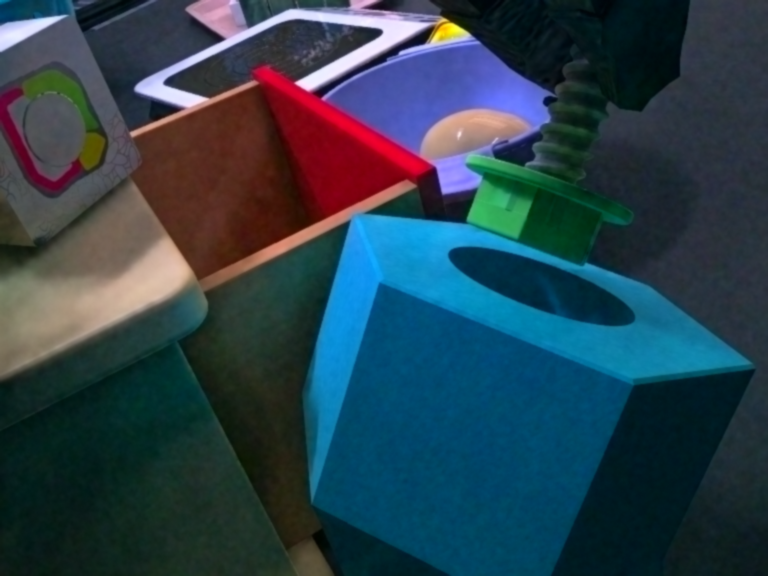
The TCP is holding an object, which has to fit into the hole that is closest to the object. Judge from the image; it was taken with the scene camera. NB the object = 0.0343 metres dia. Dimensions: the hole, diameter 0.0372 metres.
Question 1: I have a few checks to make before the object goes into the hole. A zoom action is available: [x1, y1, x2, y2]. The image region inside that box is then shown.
[290, 0, 750, 460]
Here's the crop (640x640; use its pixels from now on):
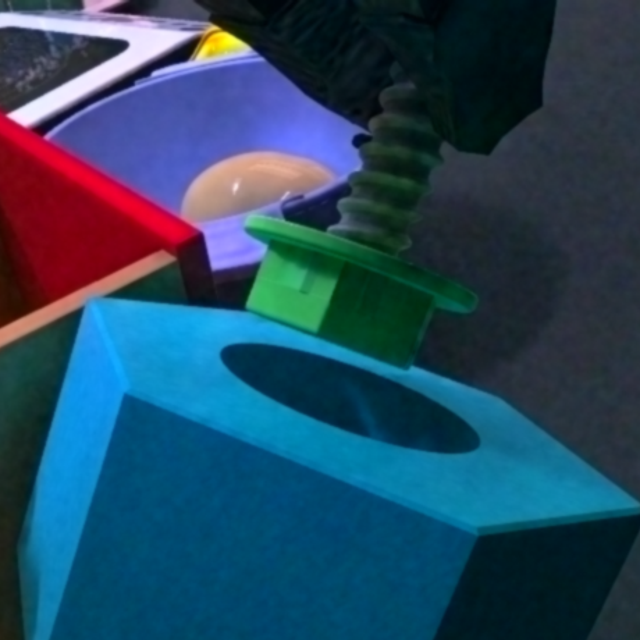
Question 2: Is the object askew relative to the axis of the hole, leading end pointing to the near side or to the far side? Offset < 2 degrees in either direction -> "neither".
near side
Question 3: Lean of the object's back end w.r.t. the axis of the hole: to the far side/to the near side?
far side
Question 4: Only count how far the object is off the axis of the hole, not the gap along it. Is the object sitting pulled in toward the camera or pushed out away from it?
Pushed out away from the camera, 6.4 mm.
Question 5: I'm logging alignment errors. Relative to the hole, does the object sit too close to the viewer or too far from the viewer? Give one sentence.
It sits too far from the viewer.
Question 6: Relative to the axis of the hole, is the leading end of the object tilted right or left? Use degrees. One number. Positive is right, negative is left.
-1.4
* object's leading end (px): (327, 341)
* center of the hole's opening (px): (348, 393)
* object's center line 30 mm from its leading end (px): (406, 141)
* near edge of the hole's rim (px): (338, 428)
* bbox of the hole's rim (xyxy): [220, 343, 480, 453]
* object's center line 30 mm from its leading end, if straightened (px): (402, 135)
